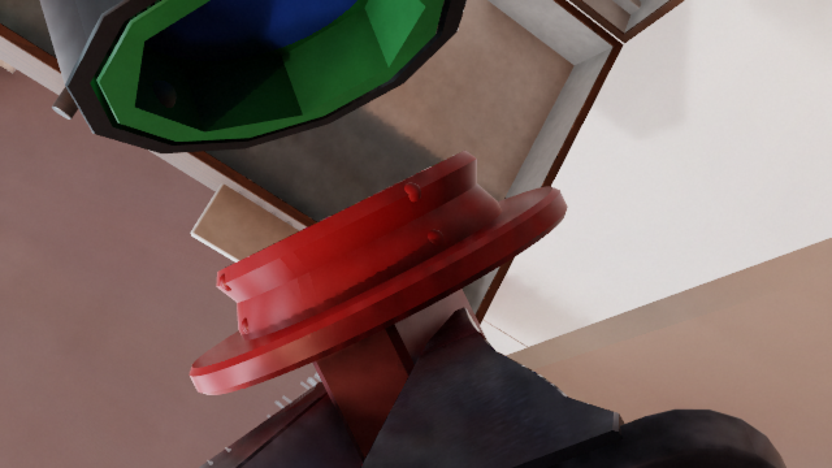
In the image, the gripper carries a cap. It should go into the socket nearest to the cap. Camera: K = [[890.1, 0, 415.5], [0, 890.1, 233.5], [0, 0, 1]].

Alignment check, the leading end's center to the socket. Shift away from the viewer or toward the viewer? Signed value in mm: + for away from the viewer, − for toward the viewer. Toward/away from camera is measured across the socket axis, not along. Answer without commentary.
-0.5

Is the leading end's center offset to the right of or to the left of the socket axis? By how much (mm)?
right, 0.5 mm

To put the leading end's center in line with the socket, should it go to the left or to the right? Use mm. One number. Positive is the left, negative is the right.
0.5

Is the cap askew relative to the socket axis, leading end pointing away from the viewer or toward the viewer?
toward

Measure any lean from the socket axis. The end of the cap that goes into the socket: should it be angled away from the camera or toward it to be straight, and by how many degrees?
Away from the camera, 17°
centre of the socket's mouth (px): [282, 56]
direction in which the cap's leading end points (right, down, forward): [-0.44, -0.90, -0.06]
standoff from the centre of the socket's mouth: 25.6 mm
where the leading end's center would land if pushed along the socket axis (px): [285, 57]
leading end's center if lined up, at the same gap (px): [338, 210]
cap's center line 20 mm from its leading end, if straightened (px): [390, 340]
